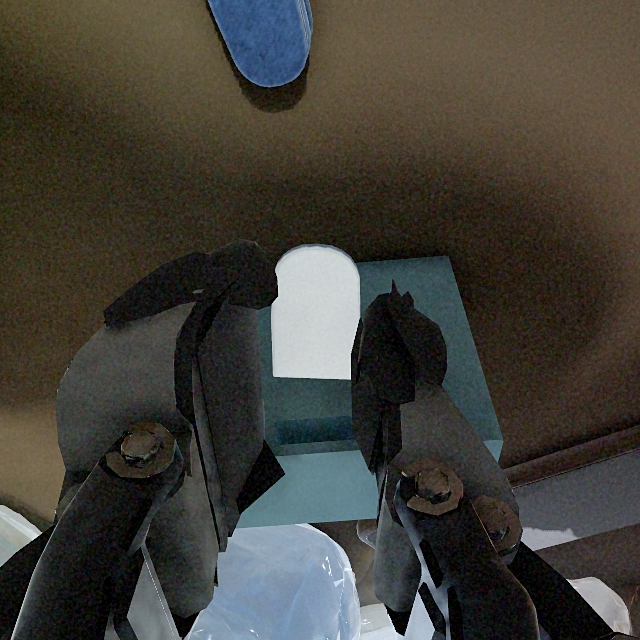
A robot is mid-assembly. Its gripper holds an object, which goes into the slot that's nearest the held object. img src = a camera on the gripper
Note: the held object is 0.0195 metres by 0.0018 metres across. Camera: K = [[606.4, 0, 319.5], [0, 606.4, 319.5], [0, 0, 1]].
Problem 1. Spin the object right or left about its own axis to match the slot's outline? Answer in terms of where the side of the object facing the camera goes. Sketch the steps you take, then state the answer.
Across its leading end, its midline runs from [273, 374] to [355, 377]
Matched to the slot, that would run from [273, 376] to [355, 375]
So it's rolled about 4° left
So: Right

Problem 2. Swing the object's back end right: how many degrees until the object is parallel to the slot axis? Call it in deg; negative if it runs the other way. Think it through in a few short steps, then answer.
Leading end at [314, 376]
30 mm back along its center line: [316, 274]
If it were straight, that would be at [303, 281]
The difference has a component of 14.2 px right
At about 4.97 px/mm, that's 14.2 / 4.97 = 2.9 mm
Its back end leans asin(2.9 / 30) = 6° that way, so its leading end points left
So: -6

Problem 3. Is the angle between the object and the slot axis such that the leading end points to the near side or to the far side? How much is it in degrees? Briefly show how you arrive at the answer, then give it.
If it were straight, the object would be seen about 39° from end-on
It's seen about 43° from end-on
Its back end leans 43 - 39 = 4° to the far side, so its leading end points to the near side
So: Near side, 4°

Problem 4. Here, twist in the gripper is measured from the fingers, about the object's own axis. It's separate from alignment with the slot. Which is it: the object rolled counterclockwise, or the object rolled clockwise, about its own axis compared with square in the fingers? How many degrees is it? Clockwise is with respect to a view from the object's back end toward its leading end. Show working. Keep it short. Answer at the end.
Across its leading end, its midline runs from [273, 374] to [355, 377]
Square in the fingers, that would run from [273, 374] to [355, 377]
So it's rolled about 0°
So: 0°
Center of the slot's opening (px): [322, 429]
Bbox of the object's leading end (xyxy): [273, 371, 355, 380]
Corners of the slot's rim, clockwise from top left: [274, 421], [368, 414], [371, 438], [274, 445]
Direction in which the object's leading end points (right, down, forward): [-0.02, 0.75, 0.66]

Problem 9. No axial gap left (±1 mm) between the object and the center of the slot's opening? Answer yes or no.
No
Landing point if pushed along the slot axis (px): [321, 430]
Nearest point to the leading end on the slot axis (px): [315, 375]
